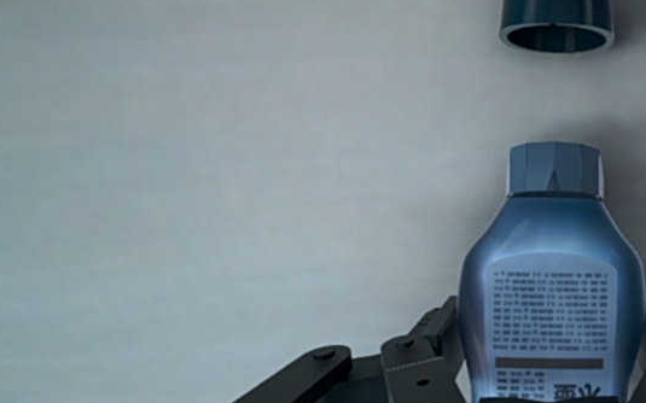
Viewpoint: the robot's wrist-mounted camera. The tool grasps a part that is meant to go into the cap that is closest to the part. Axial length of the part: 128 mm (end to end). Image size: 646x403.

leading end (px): (555, 154)
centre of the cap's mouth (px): (557, 40)
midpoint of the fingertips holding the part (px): (552, 319)
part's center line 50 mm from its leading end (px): (552, 291)
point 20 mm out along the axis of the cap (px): (556, 101)
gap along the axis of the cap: 38.7 mm
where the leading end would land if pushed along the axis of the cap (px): (556, 38)
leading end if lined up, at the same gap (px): (556, 154)
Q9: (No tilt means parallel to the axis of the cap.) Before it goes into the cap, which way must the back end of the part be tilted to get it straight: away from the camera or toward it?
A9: The back end must be tilted 15° away from the camera.
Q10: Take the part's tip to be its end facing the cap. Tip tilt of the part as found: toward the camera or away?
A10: As found, the tip is tilted 15° away from the camera.
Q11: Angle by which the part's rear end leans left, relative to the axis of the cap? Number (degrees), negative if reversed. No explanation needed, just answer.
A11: +1
